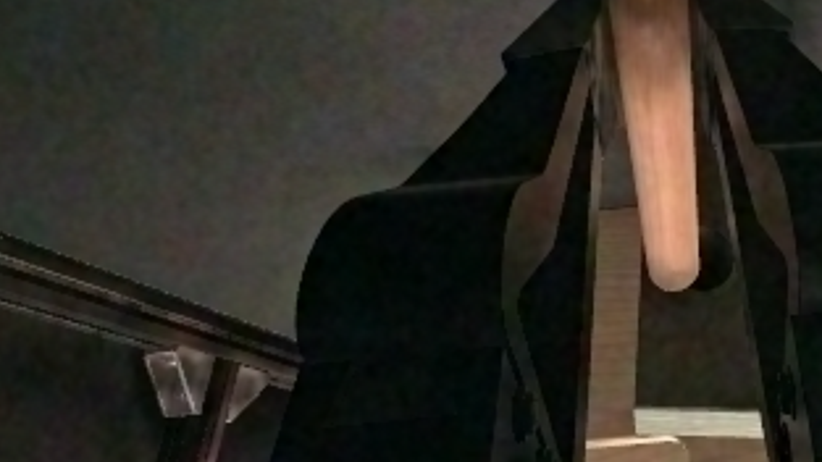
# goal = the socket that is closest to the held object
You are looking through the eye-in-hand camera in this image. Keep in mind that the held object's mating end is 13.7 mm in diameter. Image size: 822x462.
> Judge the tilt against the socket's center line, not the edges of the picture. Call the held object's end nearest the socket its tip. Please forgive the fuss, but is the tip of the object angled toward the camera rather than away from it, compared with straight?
Yes
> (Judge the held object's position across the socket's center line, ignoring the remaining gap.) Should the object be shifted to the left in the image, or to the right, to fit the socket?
It should be shifted to the right.
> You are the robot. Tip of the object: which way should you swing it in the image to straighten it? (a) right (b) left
b
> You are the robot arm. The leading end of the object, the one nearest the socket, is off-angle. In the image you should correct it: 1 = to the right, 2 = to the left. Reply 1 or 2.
2
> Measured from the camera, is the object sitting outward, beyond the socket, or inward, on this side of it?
Inward
